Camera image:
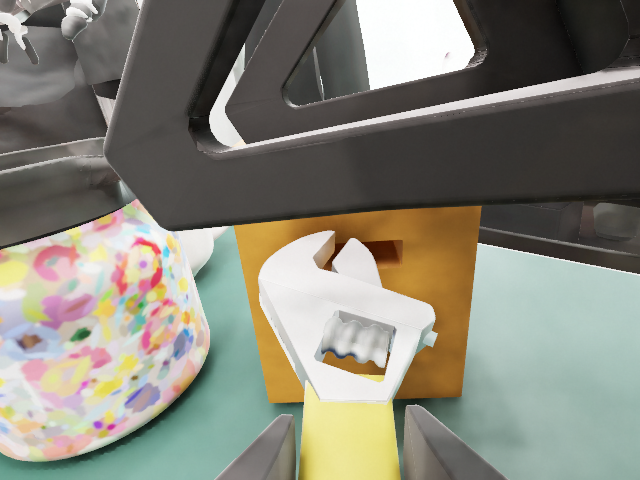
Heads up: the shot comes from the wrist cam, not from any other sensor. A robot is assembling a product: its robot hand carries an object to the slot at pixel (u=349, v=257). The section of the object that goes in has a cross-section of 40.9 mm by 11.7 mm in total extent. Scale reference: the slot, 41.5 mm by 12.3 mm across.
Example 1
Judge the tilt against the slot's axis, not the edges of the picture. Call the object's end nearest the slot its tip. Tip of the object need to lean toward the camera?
No

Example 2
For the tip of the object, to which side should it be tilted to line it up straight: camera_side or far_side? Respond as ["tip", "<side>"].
["tip", "far_side"]

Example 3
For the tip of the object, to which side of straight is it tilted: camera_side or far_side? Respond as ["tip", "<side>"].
["tip", "camera_side"]

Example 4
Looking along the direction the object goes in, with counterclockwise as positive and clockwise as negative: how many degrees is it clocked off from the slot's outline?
-6°

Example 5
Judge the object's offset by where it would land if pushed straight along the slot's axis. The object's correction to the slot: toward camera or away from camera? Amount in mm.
Away from camera, 9 mm.

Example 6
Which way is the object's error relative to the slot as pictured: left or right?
Left
